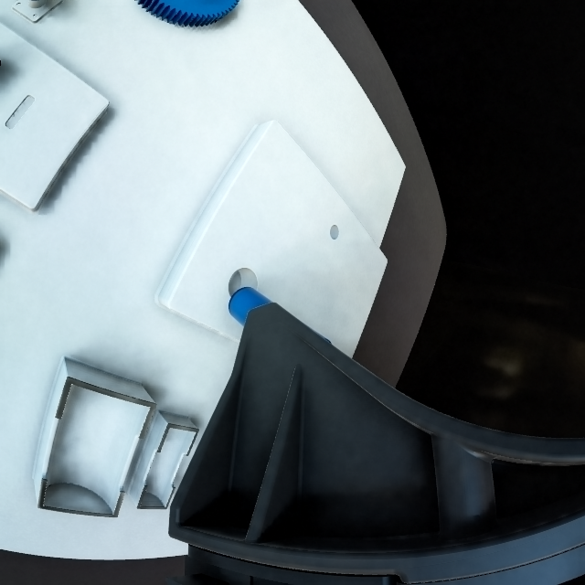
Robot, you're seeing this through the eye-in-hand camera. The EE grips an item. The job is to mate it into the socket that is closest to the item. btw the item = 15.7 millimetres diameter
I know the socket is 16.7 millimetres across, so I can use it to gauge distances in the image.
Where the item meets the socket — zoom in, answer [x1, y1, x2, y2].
[170, 220, 270, 320]
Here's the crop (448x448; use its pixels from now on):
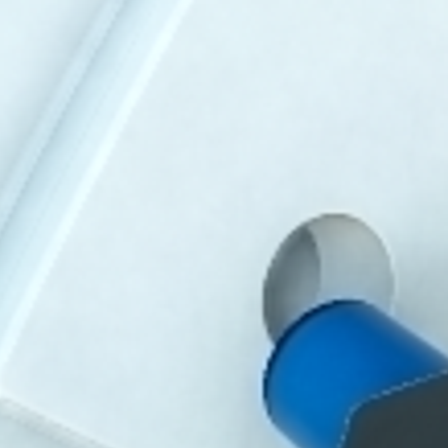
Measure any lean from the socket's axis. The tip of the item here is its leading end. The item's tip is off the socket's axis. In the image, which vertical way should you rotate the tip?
Down
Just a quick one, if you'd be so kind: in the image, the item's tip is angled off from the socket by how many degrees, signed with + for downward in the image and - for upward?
-12.9°
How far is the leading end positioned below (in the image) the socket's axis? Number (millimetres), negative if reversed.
7.6
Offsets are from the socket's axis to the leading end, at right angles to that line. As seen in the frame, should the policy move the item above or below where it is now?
Above
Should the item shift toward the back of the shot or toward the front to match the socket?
Toward the back
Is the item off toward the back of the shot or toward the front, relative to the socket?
Toward the front
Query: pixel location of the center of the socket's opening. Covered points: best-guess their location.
x=331, y=294
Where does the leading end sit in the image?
x=332, y=372
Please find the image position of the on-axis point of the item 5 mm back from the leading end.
x=357, y=392
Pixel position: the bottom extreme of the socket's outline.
x=310, y=373
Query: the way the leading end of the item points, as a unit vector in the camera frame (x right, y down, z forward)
[-0.59, -0.35, 0.72]
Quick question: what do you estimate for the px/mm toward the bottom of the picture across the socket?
9.6
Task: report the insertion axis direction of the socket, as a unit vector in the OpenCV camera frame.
[-0.71, -0.16, 0.69]
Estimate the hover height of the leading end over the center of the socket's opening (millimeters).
7.6
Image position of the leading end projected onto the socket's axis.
x=375, y=305
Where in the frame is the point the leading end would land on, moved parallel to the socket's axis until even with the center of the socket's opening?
x=289, y=359
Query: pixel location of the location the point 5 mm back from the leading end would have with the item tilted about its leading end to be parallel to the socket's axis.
x=363, y=382
